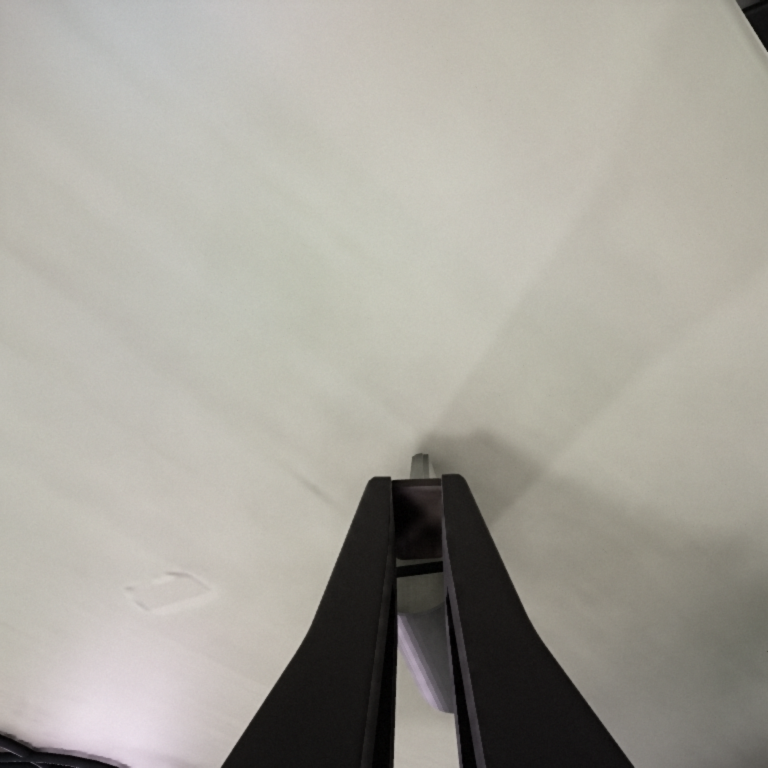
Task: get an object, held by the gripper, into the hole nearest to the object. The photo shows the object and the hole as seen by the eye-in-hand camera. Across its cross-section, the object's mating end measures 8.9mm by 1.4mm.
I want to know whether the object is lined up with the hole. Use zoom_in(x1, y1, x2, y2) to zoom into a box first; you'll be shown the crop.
zoom_in(340, 440, 500, 600)
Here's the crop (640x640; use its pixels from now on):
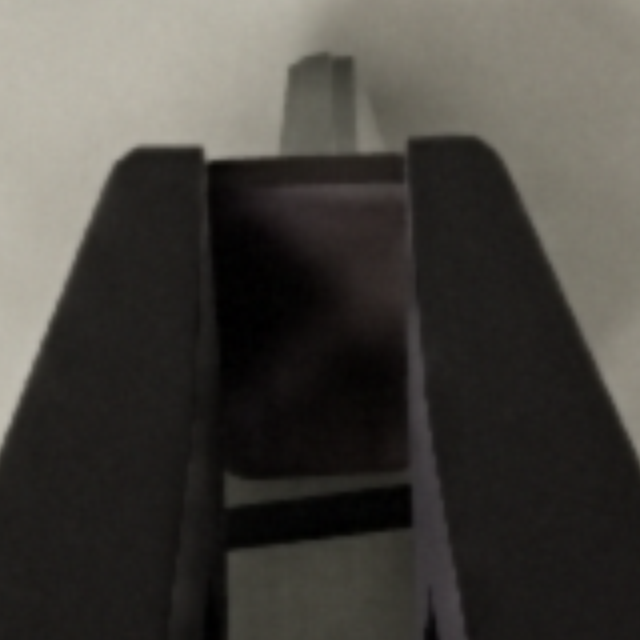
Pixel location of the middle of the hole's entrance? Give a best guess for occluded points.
(303, 519)
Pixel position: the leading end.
(321, 464)
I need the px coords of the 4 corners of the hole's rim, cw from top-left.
(195, 511), (414, 482), (414, 527), (192, 555)
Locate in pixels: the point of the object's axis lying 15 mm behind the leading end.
(304, 253)
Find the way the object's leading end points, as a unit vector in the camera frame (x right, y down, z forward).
[0.08, 0.71, 0.70]
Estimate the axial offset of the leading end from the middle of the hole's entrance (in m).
0.004
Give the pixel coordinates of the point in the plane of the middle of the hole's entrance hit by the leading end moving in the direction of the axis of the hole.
(342, 516)
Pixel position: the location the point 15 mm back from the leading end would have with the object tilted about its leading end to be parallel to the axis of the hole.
(226, 230)
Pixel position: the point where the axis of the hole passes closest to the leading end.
(281, 467)
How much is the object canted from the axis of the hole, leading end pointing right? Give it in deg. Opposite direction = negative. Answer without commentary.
-9
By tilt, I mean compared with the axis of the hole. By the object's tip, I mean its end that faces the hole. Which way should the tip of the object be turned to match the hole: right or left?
Right
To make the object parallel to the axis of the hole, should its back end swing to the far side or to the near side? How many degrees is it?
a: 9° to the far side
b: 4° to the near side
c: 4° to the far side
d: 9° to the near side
a
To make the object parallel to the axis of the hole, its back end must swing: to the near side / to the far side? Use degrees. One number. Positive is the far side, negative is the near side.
9
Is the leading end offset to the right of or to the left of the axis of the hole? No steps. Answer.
Right
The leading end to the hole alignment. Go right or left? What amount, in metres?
0.002 m left
